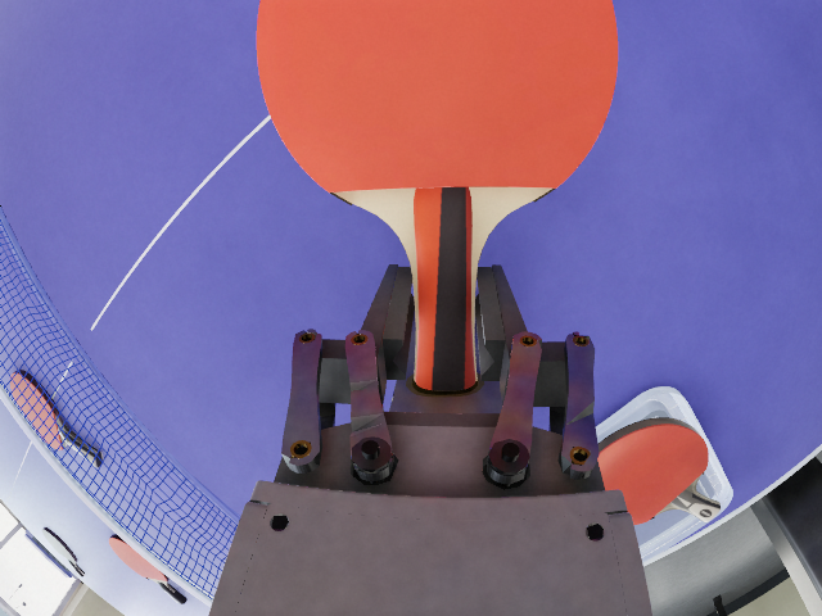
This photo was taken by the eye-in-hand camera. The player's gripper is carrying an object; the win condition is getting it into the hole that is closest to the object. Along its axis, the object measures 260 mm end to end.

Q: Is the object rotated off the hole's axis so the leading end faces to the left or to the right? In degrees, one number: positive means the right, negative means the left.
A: -1
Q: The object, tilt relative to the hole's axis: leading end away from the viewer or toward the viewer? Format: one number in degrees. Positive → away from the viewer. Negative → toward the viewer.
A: 6
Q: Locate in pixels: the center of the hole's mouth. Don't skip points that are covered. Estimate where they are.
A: (445, 381)
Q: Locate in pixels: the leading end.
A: (445, 378)
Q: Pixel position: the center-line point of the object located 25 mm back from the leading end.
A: (445, 339)
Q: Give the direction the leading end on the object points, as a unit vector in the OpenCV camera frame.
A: [0.05, 0.89, 0.46]
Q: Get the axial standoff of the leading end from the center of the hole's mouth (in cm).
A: 0.22
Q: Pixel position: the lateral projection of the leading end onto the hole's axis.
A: (445, 378)
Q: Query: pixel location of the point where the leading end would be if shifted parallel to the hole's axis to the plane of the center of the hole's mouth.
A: (445, 381)
